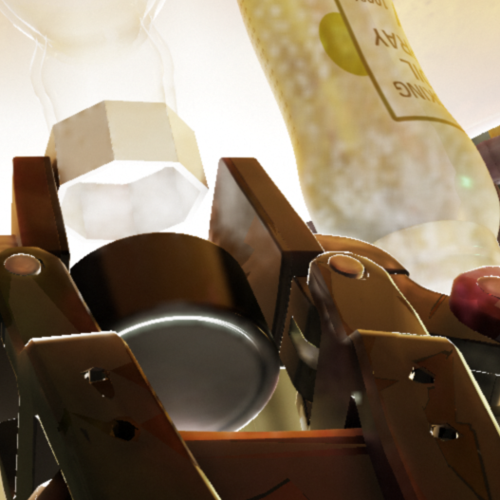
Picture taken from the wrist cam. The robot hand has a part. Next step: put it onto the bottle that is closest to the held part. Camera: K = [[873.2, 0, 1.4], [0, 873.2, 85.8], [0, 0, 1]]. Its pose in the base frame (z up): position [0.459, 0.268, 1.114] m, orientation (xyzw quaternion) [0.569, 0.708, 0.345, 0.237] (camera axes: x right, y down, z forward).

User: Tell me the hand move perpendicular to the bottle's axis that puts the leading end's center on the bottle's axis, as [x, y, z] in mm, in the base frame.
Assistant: [0.1, -0.2, 0.0]
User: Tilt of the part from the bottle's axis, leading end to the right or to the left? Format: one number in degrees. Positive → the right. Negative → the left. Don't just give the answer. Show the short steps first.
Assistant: Leading end at x=147, y=307
10 mm back along its center line: x=159, y=352
If it were straight, that would be at x=157, y=363
The difference has a component of 3.6 px to the right
At about 6.16 px/mm, that's 3.6 / 6.16 = 0.6 mm
Its back end leans asin(0.6 / 10) = 3° that way, so its leading end points to the left
Final answer: -3
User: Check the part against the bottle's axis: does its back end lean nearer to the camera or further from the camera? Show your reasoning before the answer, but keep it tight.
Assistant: If it were straight, the part would be seen about 65° from end-on
It's seen about 48° from end-on
Its back end leans 65 - 48 = 17° nearer to the camera, so its leading end points further from the camera
Final answer: Nearer
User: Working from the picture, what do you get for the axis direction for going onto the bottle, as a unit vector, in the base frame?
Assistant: [0.00, 0.00, -1.00]
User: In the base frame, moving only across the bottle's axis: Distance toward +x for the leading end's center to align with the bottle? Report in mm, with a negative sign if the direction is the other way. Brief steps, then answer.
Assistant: Move to the right ≈ -0.2 mm, along [-0.43, 0.90, 0.00]
Move further from the camera ≈ 0.0 mm, along [0.90, 0.43, 0.00]
x: -0.2 × -0.43 + 0.0 × 0.9 = 0.1 mm
Final answer: 0.1
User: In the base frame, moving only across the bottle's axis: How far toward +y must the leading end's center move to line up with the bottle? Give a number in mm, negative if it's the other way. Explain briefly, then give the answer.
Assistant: Move to the right ≈ -0.2 mm, along [-0.43, 0.90, 0.00]
Move further from the camera ≈ 0.0 mm, along [0.90, 0.43, 0.00]
y: -0.2 × 0.9 + 0.0 × 0.43 = -0.2 mm
Final answer: -0.2
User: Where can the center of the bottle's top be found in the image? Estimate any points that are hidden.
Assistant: x=128, y=204
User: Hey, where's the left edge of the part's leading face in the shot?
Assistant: x=46, y=326
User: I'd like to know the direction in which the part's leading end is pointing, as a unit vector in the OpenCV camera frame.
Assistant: [-0.05, -0.53, 0.85]
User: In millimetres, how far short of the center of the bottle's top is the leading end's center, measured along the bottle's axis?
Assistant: 20.8 mm
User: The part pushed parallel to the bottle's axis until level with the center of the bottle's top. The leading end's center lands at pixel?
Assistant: x=129, y=204
